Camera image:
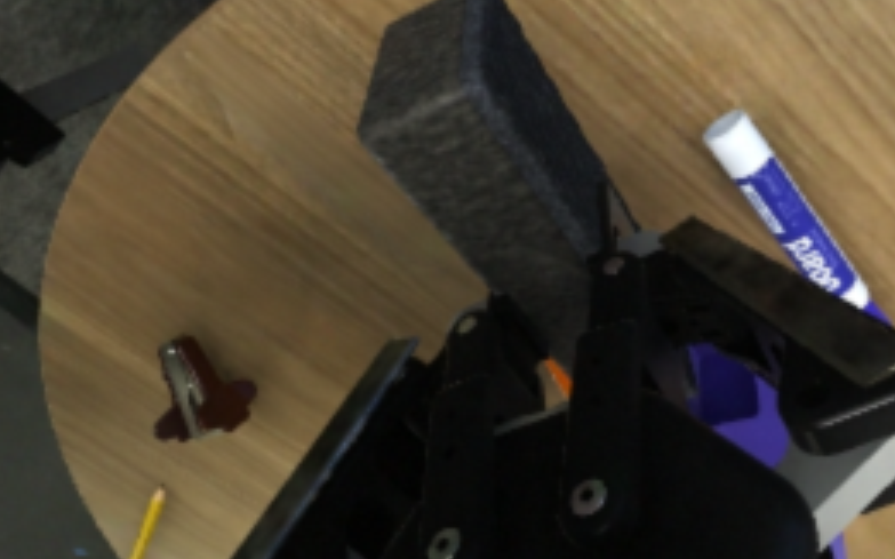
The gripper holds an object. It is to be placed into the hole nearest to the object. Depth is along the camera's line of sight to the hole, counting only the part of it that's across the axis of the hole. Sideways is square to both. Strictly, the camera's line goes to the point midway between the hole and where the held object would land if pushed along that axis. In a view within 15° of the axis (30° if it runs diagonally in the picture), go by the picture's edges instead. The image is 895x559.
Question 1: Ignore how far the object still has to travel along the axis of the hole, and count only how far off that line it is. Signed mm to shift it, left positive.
-16 mm

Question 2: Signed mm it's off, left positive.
16 mm

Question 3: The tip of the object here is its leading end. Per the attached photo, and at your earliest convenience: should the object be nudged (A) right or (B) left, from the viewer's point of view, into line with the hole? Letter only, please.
A

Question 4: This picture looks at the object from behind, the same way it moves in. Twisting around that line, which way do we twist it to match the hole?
Clockwise.

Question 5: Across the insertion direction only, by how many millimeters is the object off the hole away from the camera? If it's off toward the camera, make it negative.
-3 mm

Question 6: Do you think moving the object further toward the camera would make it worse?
Yes
